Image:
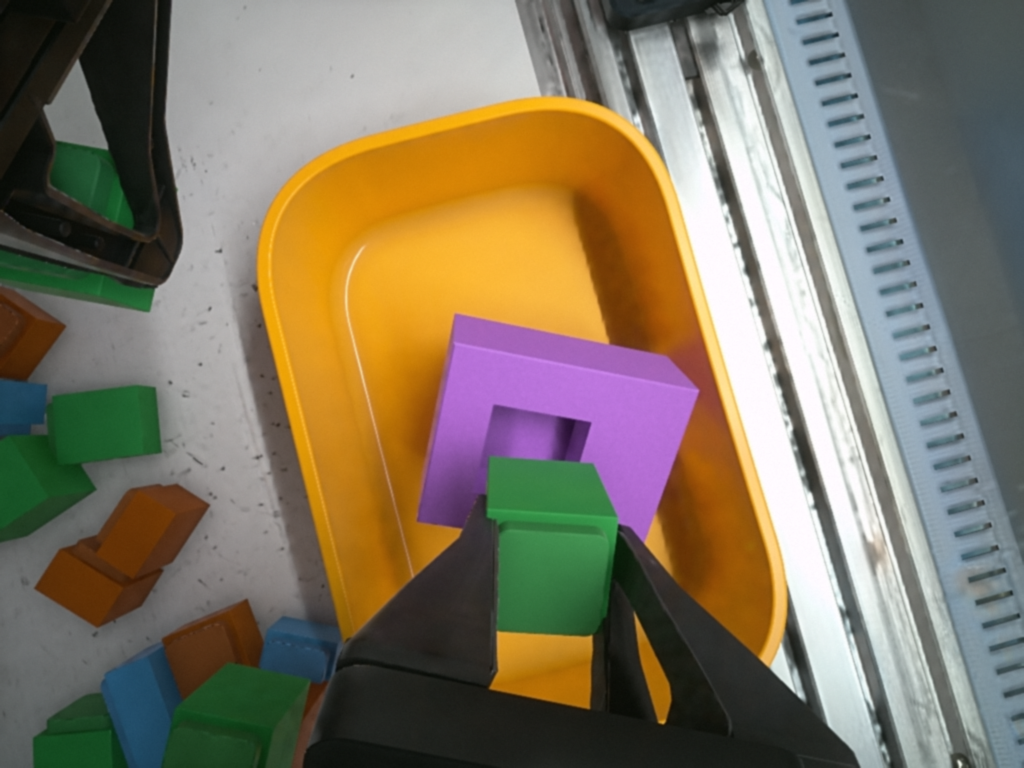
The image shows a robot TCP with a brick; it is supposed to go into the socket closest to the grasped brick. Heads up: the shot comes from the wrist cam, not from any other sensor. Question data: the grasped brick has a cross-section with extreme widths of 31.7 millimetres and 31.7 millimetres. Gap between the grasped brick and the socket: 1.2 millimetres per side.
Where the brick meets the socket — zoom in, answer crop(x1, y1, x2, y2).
crop(380, 270, 790, 680)
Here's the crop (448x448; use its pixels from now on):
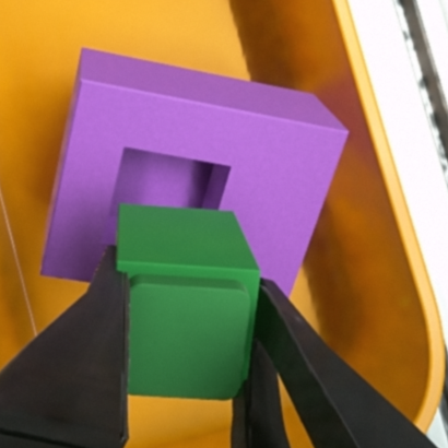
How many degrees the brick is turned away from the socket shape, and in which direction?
8° counterclockwise
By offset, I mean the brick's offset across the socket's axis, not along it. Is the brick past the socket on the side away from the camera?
Yes
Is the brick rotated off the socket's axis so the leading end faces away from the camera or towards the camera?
Away
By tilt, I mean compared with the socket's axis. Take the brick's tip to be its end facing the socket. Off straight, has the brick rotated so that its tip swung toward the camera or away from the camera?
Away from the camera
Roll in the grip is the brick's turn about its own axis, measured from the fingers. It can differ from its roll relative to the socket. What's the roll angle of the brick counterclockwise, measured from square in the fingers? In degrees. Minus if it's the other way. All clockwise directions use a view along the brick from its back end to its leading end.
+9
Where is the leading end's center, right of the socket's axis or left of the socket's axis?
Left
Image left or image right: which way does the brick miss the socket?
Image left
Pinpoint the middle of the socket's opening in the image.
[165, 205]
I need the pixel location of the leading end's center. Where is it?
[171, 261]
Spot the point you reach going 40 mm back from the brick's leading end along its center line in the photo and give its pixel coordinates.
[183, 336]
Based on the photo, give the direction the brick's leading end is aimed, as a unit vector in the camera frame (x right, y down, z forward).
[-0.03, -0.22, 0.98]
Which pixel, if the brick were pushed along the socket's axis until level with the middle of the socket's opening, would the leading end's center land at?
[161, 214]
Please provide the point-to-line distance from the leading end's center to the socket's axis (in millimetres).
3.2 mm
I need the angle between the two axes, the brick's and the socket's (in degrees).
9°
